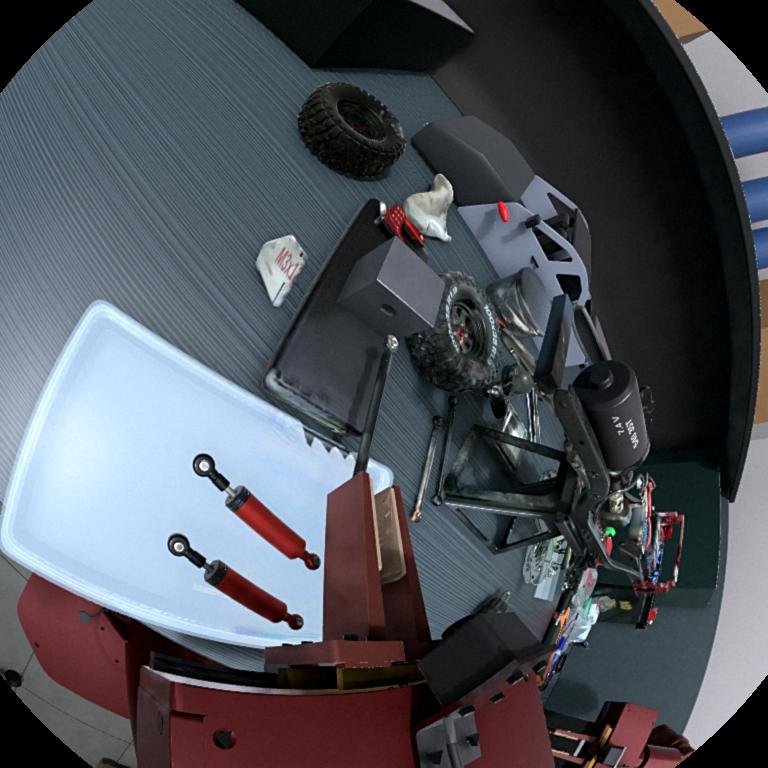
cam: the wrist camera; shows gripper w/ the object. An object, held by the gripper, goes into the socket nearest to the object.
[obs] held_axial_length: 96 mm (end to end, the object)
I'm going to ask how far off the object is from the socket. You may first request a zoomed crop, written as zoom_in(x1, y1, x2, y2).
zoom_in(310, 270, 450, 410)
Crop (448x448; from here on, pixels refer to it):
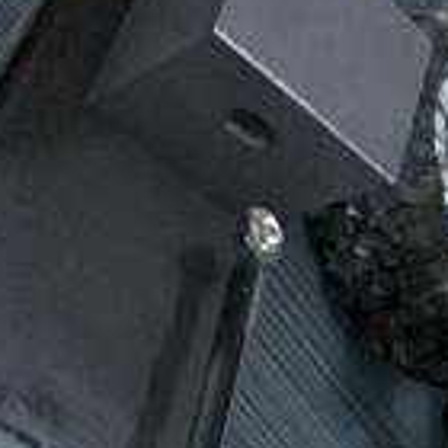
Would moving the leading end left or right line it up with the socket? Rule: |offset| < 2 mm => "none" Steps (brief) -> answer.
Leading end at (260, 215), socket at (250, 128)
Gap along the axis ≈ 15.8 mm
Pushed straight in, it lands at (285, 144)
Its miss has a component of 37.4 px right
Scale that way ≈ 5.53 px/mm
Offset = 37.4 / 5.53 = 6.8 mm
Final answer: Left
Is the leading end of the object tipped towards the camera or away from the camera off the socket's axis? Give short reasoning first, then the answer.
If it were straight, the object would be seen about 59° from end-on
It's seen about 53° from end-on
Its back end leans 59 - 53 = 6° towards the camera, so its leading end points away from the camera
Final answer: Away
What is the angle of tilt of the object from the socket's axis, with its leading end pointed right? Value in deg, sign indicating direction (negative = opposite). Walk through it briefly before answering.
Leading end at (260, 215)
30 mm back along its center line: (226, 361)
If it were straight, that would be at (209, 366)
The difference has a component of 14.6 px right
At about 6.23 px/mm, that's 14.6 / 6.23 = 2.3 mm
Its back end leans asin(2.3 / 30) = 4° that way, so its leading end points left
Final answer: -4
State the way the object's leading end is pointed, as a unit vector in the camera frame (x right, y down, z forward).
[0.19, -0.85, 0.49]
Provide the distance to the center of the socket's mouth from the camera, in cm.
19.3 cm
